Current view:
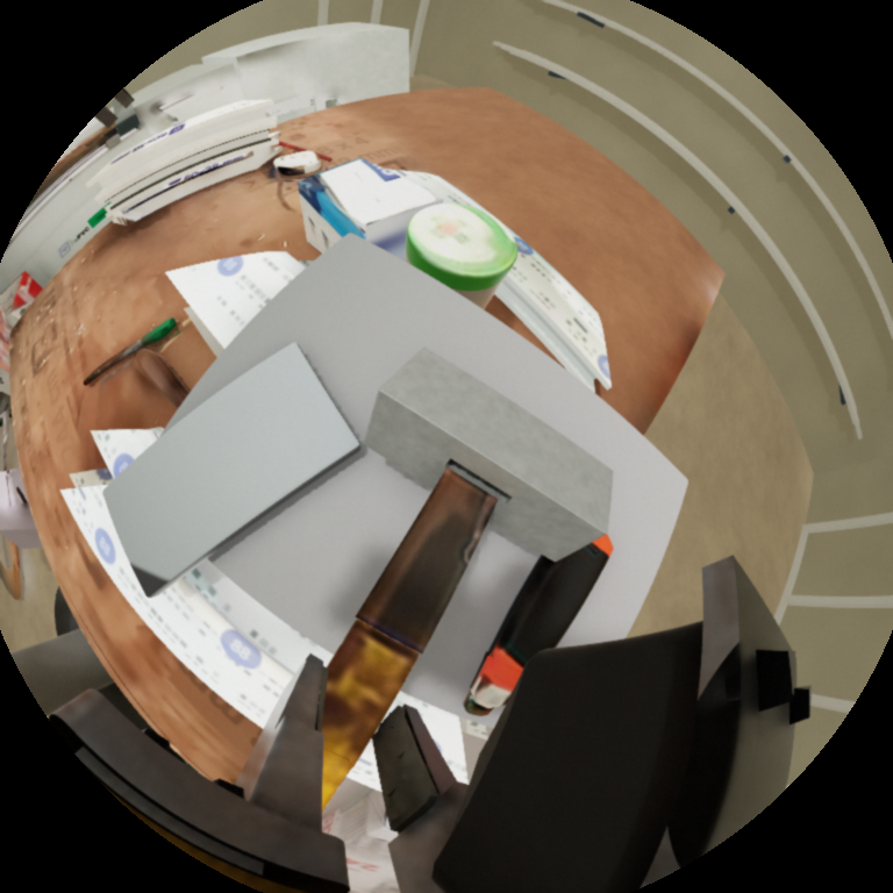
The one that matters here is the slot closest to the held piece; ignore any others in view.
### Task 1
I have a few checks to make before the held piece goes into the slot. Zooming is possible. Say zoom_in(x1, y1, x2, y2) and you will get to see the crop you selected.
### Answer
zoom_in(290, 430, 530, 670)
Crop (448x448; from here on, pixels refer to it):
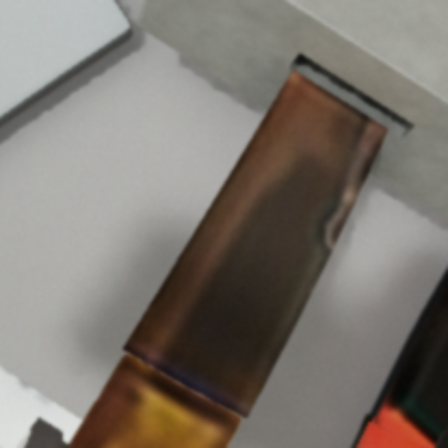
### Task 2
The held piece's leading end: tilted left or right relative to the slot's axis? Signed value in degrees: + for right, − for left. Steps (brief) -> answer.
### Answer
Leading end at (340, 100)
50 mm back along its center line: (220, 321)
If it were straight, that would be at (227, 318)
The difference has a component of 5.1 px left
At about 6.17 px/mm, that's 5.1 / 6.17 = 0.8 mm
Its tail end leans asin(0.8 / 50) = 1° that way, so its leading end points right
Answer: 1
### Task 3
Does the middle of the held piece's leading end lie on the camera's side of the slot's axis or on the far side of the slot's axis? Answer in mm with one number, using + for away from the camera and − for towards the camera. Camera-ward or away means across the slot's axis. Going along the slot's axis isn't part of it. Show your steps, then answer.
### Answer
Leading end at (340, 100), slot at (351, 97)
Gap along the axis ≈ 0.8 mm
Pushed straight in, it lands at (341, 97)
Its miss has a component of 4.9 px away from the camera
Scale that way ≈ 3.12 px/mm
Offset = 4.9 / 3.12 = 1.6 mm
Answer: 1.6
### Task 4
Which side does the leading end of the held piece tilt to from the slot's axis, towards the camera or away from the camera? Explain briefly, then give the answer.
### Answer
If it were straight, the held piece would be seen about 52° from end-on
It's seen about 56° from end-on
Its tail end leans 56 - 52 = 4° away from the camera, so its leading end points towards the camera
Answer: towards
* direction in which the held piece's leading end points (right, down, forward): [0.43, -0.67, 0.60]
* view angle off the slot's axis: 51 degrees
